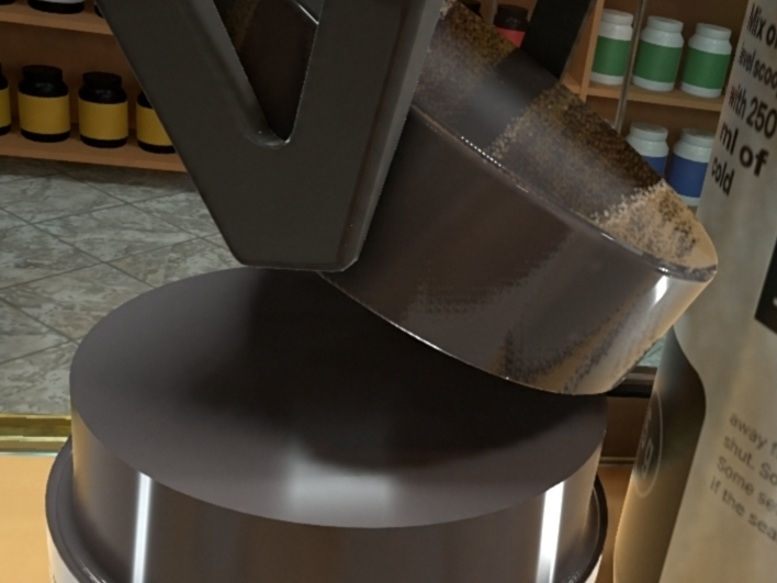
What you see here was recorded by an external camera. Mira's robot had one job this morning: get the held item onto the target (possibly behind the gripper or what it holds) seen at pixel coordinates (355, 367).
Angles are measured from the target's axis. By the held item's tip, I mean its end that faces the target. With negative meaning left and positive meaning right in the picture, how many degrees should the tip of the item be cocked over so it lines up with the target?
27°
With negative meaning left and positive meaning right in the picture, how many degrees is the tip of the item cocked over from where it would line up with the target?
-27°
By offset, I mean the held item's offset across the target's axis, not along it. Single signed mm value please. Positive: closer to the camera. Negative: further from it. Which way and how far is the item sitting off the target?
-13.2
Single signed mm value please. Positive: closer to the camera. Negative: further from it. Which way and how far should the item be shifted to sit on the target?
13.2
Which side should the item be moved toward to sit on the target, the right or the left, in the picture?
left
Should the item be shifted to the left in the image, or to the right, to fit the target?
It should be shifted to the left.
